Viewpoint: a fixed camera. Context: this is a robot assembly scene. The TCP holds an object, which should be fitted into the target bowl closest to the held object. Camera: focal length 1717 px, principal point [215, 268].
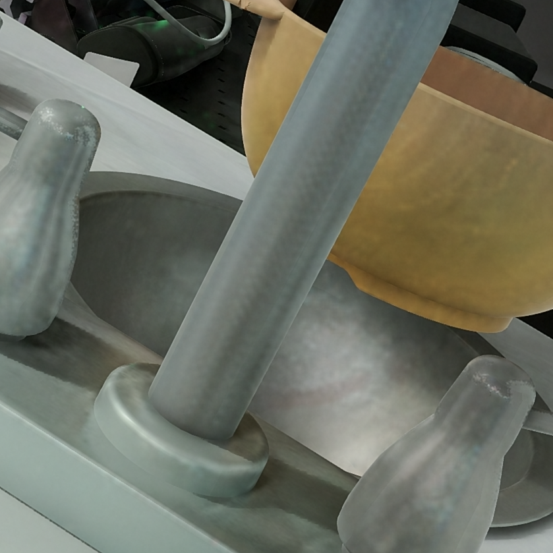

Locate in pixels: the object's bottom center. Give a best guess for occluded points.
[384, 268]

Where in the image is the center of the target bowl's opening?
[300, 330]

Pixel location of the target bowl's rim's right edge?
[534, 458]

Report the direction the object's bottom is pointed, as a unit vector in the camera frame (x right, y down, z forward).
[-0.40, 0.88, 0.26]

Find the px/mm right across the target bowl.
3.7

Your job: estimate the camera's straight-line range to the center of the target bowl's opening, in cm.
46.8 cm

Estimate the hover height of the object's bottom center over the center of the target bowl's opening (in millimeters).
20 mm

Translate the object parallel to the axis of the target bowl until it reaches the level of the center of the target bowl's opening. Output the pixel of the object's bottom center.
[351, 327]

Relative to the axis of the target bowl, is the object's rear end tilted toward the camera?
No

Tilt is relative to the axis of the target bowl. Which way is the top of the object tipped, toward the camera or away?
away

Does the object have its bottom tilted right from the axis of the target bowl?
Yes

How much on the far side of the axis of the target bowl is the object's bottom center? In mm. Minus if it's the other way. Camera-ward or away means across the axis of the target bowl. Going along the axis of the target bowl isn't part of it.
21

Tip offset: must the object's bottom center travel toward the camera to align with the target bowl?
Yes

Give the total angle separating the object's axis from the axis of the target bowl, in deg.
7 deg
